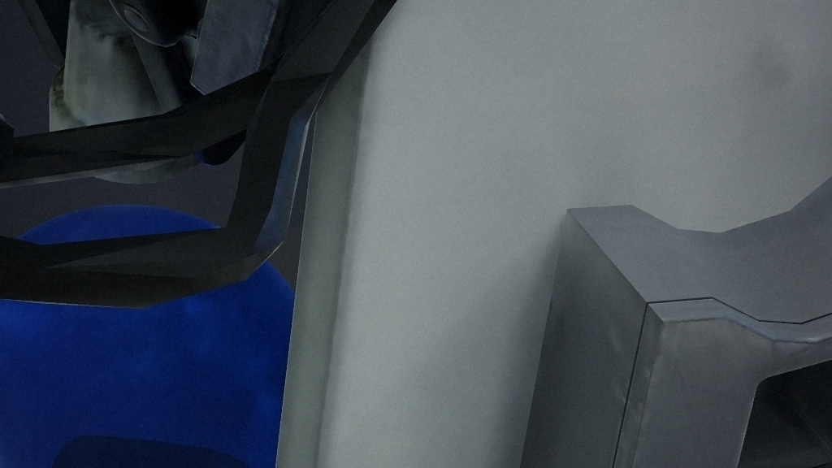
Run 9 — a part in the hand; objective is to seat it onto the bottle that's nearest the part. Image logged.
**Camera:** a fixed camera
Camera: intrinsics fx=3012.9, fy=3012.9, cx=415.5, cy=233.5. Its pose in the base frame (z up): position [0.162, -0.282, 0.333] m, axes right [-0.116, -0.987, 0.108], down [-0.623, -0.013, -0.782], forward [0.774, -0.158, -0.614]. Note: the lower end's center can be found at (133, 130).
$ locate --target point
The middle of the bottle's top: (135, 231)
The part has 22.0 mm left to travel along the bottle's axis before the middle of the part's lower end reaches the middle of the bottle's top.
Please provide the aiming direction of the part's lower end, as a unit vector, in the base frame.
[0.07, -0.03, -1.00]
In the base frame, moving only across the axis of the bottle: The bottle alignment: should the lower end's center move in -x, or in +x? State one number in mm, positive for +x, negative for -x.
+2.9
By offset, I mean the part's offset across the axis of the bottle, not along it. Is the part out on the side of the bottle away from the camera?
No
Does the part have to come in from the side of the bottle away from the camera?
No
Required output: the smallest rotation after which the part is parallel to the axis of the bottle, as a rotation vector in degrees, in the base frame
[2, 4, 0]
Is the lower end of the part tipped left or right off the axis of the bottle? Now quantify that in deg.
Right, 1 deg
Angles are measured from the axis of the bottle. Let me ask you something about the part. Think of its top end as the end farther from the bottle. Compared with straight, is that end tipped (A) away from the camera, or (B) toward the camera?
B
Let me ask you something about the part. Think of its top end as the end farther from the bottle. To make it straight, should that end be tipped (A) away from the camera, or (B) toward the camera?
A
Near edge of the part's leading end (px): (129, 185)
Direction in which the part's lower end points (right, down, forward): [-0.08, 0.74, 0.67]
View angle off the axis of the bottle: 52 deg
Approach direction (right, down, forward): [-0.11, 0.78, 0.61]
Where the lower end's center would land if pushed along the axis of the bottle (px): (126, 242)
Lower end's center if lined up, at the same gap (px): (142, 119)
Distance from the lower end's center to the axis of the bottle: 3.3 mm
